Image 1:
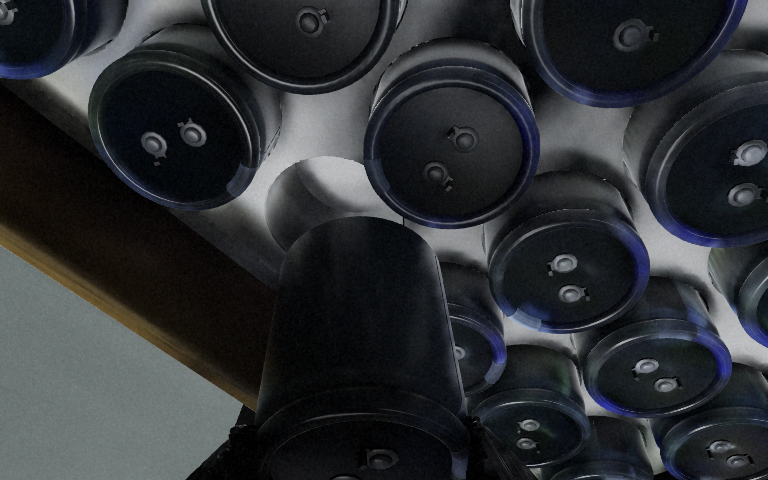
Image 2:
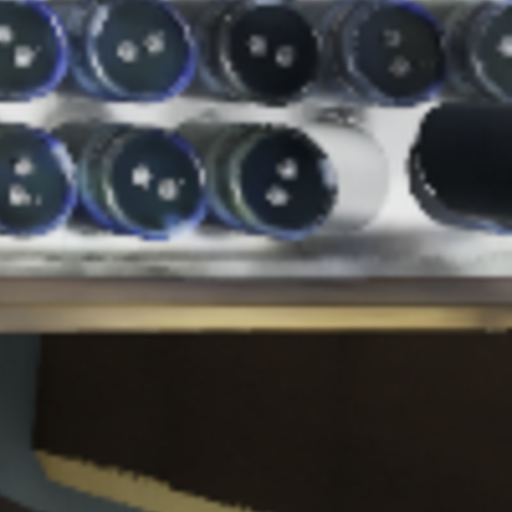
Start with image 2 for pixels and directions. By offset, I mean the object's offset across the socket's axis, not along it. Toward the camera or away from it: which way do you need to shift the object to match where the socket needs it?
Toward

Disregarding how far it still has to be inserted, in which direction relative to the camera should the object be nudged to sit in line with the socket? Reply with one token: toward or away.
toward

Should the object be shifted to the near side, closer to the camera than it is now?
Yes

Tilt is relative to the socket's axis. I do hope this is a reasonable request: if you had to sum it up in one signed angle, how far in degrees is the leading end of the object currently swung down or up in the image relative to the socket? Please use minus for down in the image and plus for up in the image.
-6°

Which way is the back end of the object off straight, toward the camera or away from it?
Away from the camera, by 6°.

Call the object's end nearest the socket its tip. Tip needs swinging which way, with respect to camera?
Away from the camera.

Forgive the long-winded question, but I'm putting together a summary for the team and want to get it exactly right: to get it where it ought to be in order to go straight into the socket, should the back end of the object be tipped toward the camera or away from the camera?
Toward

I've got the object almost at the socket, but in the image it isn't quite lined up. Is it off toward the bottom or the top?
top
